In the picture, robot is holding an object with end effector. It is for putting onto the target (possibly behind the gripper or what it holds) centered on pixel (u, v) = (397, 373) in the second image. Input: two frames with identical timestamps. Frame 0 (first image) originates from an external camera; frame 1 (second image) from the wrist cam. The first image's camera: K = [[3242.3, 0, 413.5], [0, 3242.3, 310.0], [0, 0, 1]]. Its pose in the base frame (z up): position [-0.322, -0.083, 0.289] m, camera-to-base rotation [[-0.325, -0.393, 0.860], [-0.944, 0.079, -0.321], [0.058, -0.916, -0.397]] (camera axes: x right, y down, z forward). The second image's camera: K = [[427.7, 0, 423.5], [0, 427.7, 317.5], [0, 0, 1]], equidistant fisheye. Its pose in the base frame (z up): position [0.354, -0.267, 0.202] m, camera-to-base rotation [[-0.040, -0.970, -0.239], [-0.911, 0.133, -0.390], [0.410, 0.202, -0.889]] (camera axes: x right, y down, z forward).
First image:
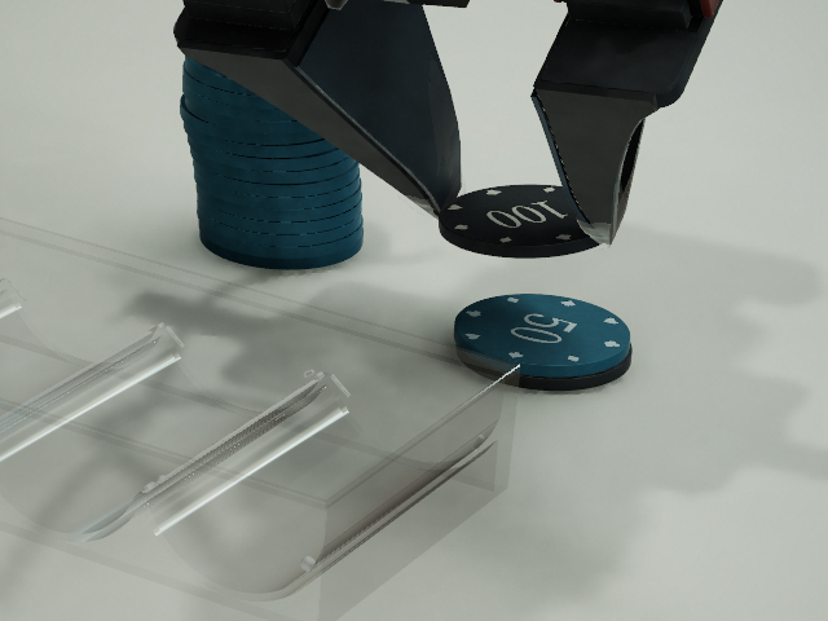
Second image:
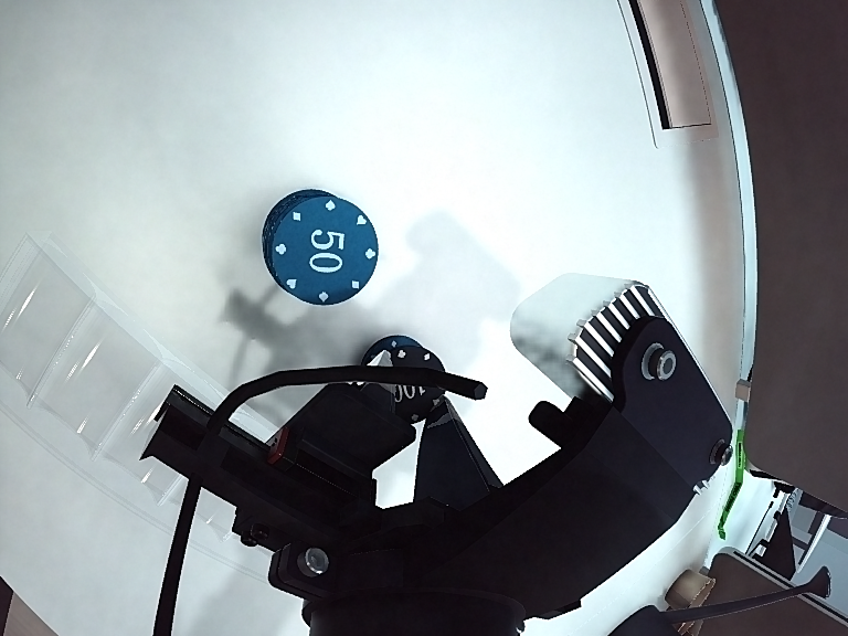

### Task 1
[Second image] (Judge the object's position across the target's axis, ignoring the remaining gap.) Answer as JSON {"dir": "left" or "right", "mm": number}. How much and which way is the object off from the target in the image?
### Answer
{"dir": "left", "mm": 4}

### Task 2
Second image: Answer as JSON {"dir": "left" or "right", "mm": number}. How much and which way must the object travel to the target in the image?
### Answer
{"dir": "right", "mm": 4}

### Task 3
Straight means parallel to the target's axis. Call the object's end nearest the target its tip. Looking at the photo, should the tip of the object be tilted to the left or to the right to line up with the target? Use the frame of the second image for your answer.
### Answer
To the left.

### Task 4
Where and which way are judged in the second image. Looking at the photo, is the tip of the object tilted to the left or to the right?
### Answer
To the right.

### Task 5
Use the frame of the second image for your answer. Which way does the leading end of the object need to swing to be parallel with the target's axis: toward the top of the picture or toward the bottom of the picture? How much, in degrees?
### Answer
Up, 3°

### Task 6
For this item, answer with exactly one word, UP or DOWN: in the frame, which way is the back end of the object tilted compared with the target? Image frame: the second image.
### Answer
UP

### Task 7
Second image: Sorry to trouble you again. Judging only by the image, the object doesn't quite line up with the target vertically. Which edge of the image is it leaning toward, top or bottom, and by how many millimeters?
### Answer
Top, 3 mm

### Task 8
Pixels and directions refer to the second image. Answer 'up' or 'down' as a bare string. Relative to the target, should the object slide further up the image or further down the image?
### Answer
down
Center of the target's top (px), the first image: (542, 328)
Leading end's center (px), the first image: (528, 226)
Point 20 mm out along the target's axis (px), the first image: (549, 243)
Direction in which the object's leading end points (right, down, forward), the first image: [0.02, 0.93, 0.37]
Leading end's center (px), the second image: (406, 384)
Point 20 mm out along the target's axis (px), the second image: (412, 386)
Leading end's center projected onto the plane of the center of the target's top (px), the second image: (389, 369)
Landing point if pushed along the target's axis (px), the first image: (520, 324)
